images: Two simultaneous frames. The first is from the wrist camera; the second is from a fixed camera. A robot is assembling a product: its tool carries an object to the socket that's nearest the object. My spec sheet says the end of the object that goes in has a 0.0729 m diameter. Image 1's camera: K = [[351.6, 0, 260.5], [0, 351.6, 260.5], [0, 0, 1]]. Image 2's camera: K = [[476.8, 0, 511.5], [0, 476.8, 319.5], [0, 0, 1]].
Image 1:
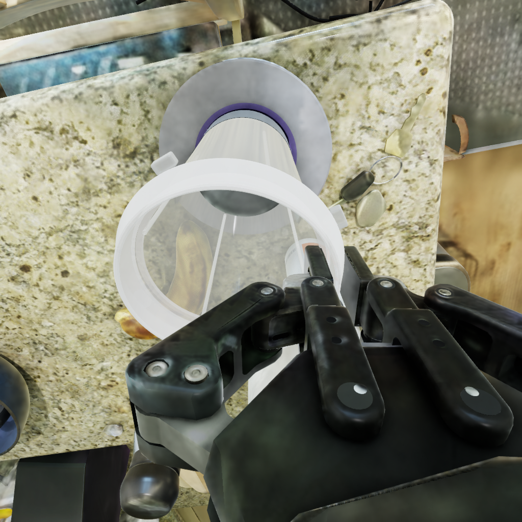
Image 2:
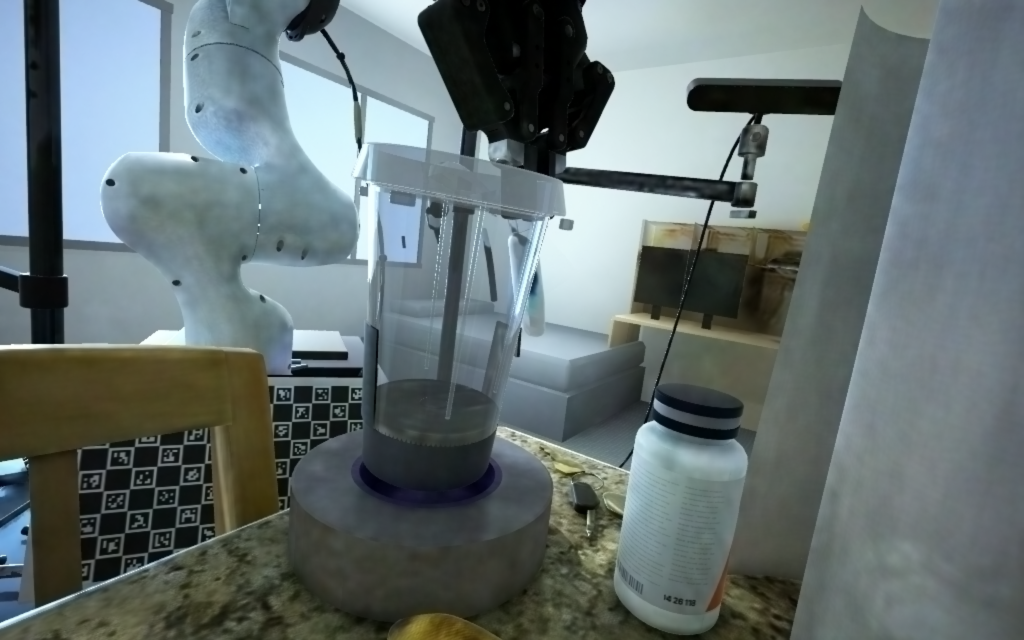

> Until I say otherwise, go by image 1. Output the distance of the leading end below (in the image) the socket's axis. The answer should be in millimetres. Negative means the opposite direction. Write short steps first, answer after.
Leading end at x=245, y=156, socket at x=245, y=158
Gap along the axis ≈ 6.2 mm
Pushed straight in, it lands at x=245, y=154
Its miss has a component of 3.8 px toward the top of the picture
Scale that way ≈ 1.24 px/mm
Offset = 3.8 / 1.24 = 3.1 mm
=> -3.1
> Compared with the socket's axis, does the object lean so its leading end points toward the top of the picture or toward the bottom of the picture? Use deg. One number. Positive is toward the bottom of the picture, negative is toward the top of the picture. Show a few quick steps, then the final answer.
Leading end at x=245, y=156
50 mm back along its center line: x=242, y=182
If it were straight, that would be at x=243, y=175
The difference has a component of 6.9 px toward the bottom of the picture
At about 1.43 px/mm, that's 6.9 / 1.43 = 4.8 mm
Its rear end leans asin(4.8 / 50) = 6° that way, so its leading end points toward the top of the picture
=> -6
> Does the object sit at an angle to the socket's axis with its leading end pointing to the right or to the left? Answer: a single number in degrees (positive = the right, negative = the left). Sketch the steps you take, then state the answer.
Leading end at x=245, y=156
50 mm back along its center line: x=242, y=182
If it were straight, that would be at x=243, y=175
The difference has a component of 1.7 px to the left
At about 1.47 px/mm, that's 1.7 / 1.47 = 1.2 mm
Its rear end leans asin(1.2 / 50) = 1° that way, so its leading end points to the right
=> 1
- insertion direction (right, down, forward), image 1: [-0.01, -0.52, 0.85]
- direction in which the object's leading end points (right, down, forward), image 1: [0.01, -0.60, 0.80]
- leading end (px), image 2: x=426, y=456
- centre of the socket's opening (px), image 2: x=428, y=468
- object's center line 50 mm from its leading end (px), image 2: x=438, y=373
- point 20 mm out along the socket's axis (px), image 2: x=432, y=434
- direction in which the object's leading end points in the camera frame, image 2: [-0.16, 0.96, 0.22]
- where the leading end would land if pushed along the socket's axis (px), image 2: x=425, y=466
